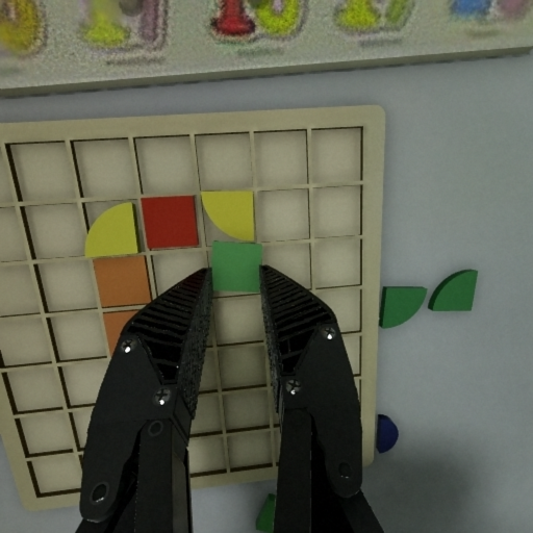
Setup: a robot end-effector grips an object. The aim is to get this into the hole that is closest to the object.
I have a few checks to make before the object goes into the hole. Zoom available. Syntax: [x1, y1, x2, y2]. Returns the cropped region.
[150, 210, 280, 340]
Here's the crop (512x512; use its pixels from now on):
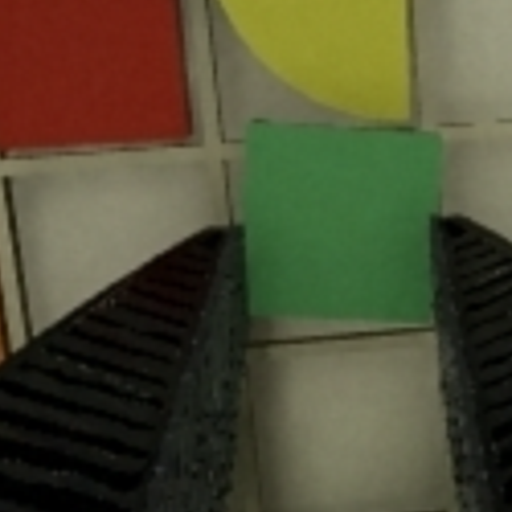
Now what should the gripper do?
Roll the object 8° anticlockwise, as seen from its tail end. Shift the object 2 mm to the left and 4 mm toward the bottom of the picture. Then guide it straight in.
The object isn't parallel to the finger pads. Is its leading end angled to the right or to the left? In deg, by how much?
Can't tell exactly from this view: probably between 13° left and 15° right. A closer look or another angle would help.
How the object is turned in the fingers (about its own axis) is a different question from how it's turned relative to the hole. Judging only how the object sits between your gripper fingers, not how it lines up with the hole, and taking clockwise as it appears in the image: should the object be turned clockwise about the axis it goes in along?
No
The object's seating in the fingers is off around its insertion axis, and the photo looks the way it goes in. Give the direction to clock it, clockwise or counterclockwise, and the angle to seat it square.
counterclockwise, 6°
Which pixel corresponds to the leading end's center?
x=342, y=219
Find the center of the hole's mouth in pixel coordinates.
x=331, y=247
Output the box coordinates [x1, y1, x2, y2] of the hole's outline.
[221, 142, 436, 349]
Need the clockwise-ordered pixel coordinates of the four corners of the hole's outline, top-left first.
x=221, y=157, x=423, y=142, x=436, y=332, x=242, y=349
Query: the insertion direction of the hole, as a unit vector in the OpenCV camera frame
[-0.08, -0.18, 0.98]
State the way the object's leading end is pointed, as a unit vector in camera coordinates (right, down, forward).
[-0.06, -0.16, 0.99]
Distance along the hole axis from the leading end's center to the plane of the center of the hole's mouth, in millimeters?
Hard to tell when looking along the axis: roughly 0 to 16 mm. A side view would settle it.
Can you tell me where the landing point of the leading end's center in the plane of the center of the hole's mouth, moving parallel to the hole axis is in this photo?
x=342, y=217
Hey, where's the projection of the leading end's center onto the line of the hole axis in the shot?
x=331, y=250
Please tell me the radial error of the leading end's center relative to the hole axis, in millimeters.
5
